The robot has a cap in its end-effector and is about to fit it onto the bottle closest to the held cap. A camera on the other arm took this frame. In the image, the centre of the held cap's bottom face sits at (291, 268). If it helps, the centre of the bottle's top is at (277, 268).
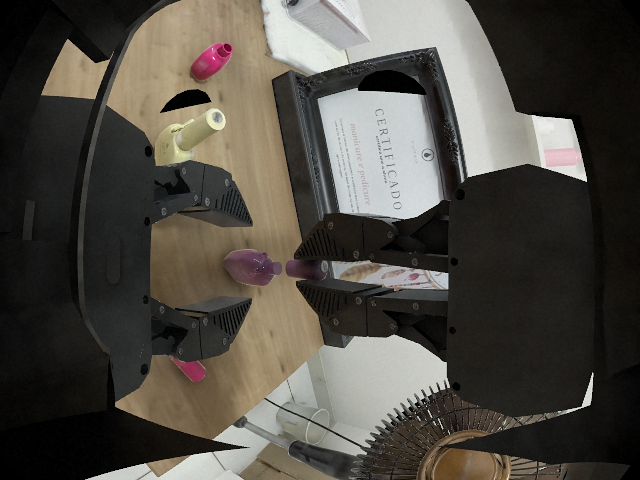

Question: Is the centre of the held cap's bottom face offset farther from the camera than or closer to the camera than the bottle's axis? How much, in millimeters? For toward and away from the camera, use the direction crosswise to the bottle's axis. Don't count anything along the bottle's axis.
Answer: 0 mm
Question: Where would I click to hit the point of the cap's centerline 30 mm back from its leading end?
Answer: (320, 269)
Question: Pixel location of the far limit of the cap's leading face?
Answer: (297, 268)
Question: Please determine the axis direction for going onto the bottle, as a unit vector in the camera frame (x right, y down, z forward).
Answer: [-0.83, 0.06, 0.56]
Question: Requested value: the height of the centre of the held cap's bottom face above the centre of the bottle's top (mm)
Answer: 15 mm
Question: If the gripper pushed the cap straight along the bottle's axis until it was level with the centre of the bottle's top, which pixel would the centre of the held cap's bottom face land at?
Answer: (278, 268)
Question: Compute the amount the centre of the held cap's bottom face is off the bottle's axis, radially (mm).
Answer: 0 mm
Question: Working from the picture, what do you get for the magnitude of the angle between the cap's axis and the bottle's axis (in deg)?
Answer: 4°
